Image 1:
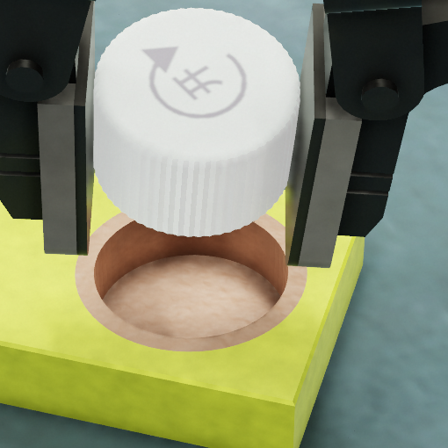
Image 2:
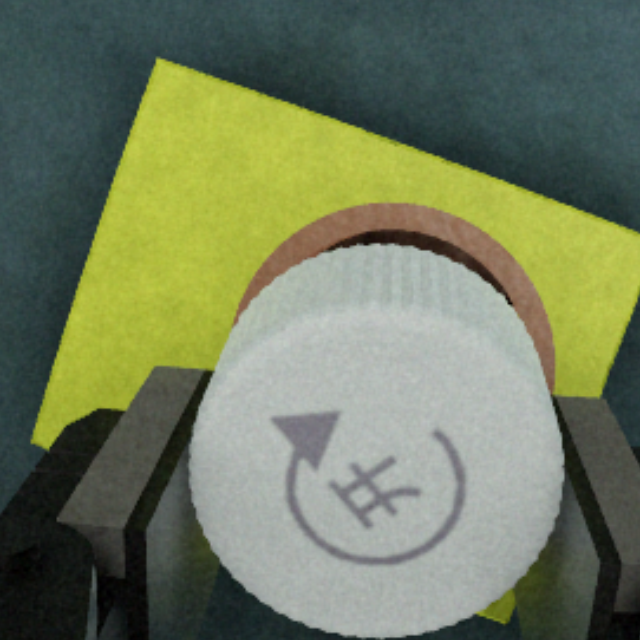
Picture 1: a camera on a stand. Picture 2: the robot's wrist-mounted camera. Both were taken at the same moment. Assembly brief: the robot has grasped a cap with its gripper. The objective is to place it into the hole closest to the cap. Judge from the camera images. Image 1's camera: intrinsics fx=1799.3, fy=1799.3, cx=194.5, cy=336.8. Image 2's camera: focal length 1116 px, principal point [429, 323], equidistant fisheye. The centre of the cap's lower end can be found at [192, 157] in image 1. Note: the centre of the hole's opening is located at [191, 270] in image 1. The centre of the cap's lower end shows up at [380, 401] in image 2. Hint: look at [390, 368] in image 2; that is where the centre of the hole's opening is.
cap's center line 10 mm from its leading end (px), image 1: [195, 117]
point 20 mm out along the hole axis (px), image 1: [189, 177]
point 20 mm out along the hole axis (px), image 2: [377, 394]
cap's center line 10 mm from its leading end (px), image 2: [377, 444]
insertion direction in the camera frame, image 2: [0.03, -0.09, 1.00]
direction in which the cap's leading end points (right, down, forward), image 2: [-0.02, -0.32, 0.95]
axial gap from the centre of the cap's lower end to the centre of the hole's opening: 24.1 mm
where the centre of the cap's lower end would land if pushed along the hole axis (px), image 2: [394, 368]
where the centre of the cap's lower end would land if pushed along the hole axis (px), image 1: [194, 270]

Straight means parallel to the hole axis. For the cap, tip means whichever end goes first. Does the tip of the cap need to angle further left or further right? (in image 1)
Further right

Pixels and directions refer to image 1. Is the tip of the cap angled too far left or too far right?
Too far left

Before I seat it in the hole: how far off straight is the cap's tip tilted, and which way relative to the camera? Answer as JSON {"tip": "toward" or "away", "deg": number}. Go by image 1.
{"tip": "away", "deg": 13}

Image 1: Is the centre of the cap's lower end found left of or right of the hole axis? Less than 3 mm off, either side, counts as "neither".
neither

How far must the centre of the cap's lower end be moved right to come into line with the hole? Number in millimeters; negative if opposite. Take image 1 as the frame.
-0.5

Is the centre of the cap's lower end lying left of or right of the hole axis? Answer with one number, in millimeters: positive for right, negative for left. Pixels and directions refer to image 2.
+0.5
